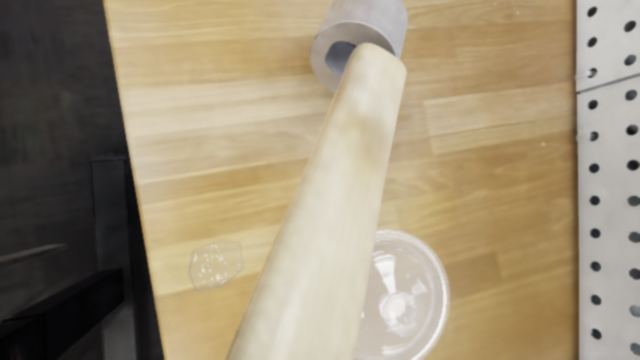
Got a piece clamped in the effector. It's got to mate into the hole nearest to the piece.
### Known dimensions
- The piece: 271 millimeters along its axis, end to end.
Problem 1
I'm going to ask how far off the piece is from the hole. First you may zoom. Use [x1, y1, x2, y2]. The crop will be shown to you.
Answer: [210, 0, 530, 320]
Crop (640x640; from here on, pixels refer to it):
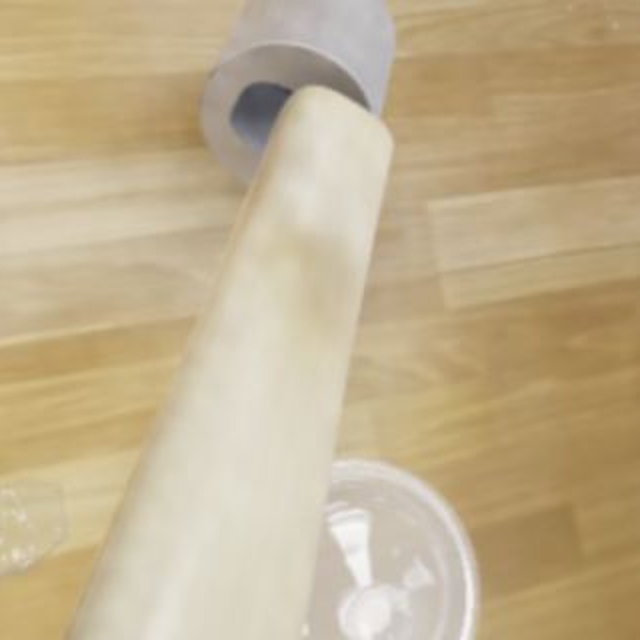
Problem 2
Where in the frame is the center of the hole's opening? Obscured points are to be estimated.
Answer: (284, 129)
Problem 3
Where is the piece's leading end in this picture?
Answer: (334, 133)
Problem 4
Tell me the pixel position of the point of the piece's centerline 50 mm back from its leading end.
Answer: (291, 277)
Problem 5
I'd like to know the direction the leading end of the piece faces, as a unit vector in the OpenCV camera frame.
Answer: [0.27, -0.75, 0.60]
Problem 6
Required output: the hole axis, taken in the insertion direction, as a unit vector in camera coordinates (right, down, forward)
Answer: [0.27, -0.80, 0.54]
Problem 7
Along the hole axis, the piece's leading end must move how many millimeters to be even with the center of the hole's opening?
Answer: 8.7 mm
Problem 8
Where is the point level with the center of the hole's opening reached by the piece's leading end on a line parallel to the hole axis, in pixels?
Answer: (340, 111)
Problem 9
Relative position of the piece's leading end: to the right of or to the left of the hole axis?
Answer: right
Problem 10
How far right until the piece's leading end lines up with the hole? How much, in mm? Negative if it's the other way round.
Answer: -11.8
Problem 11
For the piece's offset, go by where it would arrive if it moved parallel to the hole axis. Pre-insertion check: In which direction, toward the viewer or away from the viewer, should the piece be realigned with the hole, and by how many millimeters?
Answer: Away from the viewer, 9.5 mm
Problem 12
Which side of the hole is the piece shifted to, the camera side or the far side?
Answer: The camera side, 9.5 mm.
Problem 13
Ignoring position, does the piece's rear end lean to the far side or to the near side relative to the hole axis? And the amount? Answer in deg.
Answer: near side, 4 degrees
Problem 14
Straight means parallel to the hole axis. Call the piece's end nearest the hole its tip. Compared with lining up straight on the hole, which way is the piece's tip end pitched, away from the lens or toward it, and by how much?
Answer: Away from the lens, 4°
